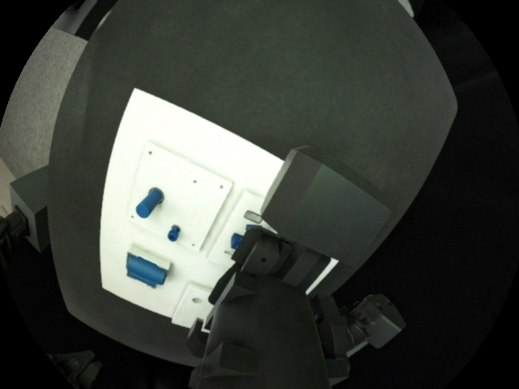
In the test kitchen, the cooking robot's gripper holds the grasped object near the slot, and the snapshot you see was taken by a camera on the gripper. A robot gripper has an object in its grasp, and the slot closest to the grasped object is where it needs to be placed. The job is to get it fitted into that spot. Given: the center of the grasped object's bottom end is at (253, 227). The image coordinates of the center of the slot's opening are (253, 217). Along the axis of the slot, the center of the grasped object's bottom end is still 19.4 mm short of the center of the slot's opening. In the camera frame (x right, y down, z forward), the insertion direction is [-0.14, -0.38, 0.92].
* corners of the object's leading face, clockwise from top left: (246, 224), (261, 225), (260, 230), (245, 229)
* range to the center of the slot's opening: 22.4 cm
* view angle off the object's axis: 36 deg
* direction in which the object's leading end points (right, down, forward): [-0.27, -0.38, 0.88]
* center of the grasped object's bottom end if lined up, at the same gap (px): (255, 225)
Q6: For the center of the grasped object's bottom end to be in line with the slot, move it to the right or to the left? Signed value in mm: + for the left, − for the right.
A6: -2.5
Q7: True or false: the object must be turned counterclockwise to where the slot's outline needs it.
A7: False
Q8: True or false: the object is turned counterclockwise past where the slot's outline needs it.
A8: True
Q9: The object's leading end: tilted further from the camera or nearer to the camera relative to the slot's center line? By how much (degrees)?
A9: Can't tell exactly from this view: probably between 16 deg nearer and 16 deg further. I'd look again from closer, or from another side.
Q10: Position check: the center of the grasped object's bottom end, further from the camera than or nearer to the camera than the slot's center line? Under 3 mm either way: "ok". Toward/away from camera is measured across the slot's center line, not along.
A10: ok
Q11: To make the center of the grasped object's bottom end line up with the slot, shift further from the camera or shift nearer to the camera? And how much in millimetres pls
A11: nearer, 1.7 mm
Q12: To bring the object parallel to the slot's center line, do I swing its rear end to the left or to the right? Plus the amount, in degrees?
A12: Can't tell exactly from this view: somewhere between 30 deg left and 2 deg right. A closer look or another angle would help.
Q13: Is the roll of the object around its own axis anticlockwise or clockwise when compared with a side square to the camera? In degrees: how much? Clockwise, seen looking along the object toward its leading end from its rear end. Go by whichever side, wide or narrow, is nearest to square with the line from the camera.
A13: clockwise, 33 deg
